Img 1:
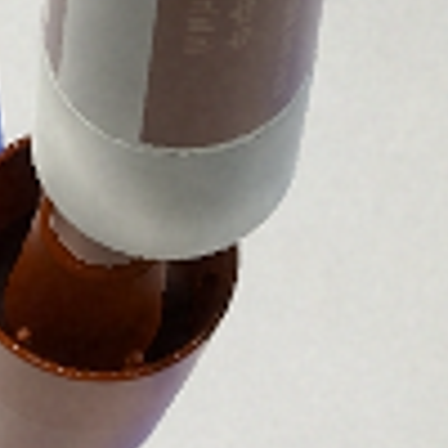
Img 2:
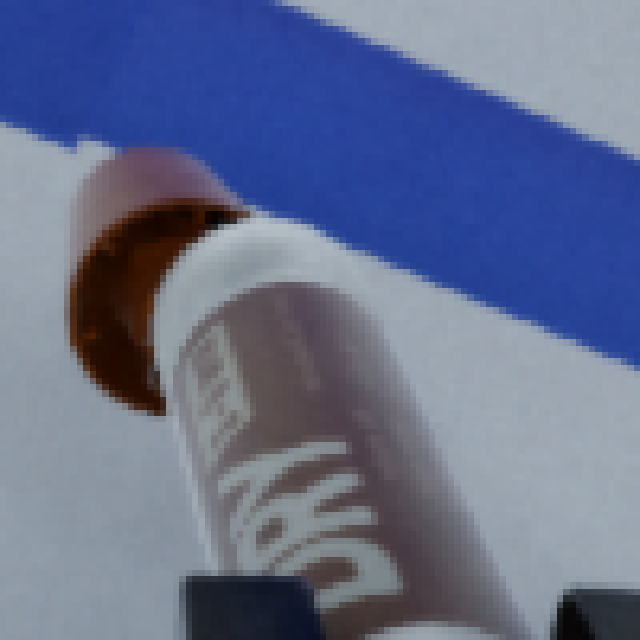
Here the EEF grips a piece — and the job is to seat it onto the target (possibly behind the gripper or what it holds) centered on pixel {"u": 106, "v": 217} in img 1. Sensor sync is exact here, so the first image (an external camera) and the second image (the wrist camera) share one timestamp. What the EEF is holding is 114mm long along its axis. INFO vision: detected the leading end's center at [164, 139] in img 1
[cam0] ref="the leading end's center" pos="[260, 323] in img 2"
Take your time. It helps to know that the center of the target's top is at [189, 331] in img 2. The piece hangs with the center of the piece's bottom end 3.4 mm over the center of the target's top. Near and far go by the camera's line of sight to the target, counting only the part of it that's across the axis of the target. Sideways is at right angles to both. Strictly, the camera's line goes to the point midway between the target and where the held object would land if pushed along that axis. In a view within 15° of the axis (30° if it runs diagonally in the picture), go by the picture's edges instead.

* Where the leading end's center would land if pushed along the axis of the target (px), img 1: [158, 160]
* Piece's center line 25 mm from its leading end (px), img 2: [298, 428]

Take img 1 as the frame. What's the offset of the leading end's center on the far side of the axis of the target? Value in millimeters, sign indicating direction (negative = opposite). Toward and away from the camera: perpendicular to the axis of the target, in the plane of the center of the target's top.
+5.0

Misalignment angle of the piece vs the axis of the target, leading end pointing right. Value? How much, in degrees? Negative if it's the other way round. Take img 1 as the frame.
+3
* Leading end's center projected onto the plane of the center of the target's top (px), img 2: [254, 309]
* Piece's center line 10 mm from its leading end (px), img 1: [173, 73]
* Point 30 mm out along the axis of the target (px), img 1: [158, 22]

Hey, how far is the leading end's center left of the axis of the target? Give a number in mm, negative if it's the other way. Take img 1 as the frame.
-2.3

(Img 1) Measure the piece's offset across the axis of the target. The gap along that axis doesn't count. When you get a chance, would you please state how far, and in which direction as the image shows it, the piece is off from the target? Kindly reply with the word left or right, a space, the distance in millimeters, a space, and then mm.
right 2.3 mm
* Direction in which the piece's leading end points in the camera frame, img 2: [-0.01, -0.42, 0.91]
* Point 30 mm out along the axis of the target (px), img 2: [244, 473]

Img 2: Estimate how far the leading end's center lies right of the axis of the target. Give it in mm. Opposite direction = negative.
+5.5
